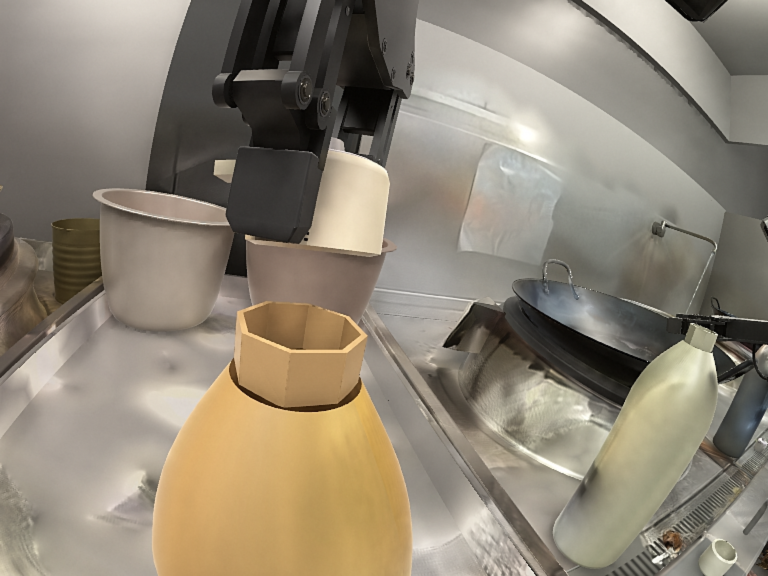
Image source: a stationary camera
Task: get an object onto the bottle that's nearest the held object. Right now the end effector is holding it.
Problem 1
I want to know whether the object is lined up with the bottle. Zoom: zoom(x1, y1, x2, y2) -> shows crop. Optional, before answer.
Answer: zoom(180, 120, 450, 390)
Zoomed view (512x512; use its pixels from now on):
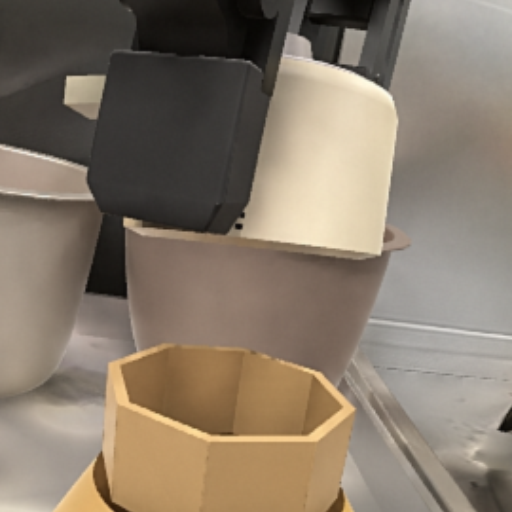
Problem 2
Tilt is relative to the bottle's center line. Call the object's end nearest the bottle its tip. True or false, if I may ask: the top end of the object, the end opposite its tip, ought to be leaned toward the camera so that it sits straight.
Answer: True
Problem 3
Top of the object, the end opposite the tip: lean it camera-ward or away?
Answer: Camera-ward
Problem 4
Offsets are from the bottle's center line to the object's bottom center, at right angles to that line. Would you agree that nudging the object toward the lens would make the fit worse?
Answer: No
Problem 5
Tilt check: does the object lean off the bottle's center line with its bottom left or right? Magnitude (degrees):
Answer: 2 degrees right
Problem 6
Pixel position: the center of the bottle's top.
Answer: x=230, y=386
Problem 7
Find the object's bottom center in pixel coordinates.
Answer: x=250, y=248
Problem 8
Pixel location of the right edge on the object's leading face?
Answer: x=377, y=264
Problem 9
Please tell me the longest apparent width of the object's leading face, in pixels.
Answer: 258
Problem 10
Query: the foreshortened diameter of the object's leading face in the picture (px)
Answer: 1
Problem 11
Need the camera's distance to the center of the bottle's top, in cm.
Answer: 8.6 cm
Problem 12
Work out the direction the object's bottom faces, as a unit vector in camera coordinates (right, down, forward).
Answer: [-0.13, 0.99, 0.08]
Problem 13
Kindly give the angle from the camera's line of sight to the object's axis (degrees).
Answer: 90
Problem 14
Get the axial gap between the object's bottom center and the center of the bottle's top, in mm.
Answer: 14.2
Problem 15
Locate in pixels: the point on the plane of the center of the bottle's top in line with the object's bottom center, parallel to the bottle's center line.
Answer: x=235, y=342
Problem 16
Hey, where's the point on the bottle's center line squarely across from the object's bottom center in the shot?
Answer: x=247, y=275
